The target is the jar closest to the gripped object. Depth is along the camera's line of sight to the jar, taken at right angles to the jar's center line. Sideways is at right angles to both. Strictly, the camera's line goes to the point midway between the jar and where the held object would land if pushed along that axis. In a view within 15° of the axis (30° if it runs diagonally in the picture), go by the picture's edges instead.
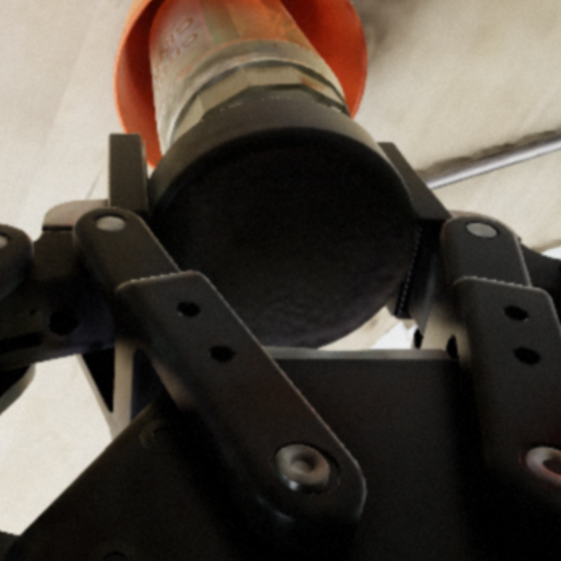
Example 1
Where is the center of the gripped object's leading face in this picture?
(265, 214)

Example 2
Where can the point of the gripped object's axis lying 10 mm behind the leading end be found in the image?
(275, 241)

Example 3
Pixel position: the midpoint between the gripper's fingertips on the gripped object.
(244, 174)

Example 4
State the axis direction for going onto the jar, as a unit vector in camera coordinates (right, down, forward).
[-0.04, -0.50, 0.87]

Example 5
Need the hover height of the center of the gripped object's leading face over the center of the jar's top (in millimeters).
27

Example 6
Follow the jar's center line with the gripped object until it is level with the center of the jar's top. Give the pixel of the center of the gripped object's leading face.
(243, 155)

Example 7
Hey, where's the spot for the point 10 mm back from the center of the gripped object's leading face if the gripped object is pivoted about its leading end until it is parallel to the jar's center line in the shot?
(276, 241)

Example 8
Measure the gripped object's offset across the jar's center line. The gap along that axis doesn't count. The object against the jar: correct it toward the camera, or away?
away

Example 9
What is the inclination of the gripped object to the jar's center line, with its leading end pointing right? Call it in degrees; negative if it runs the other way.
+1

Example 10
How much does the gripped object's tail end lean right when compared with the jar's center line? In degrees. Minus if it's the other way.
-1

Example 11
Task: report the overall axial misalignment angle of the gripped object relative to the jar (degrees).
1
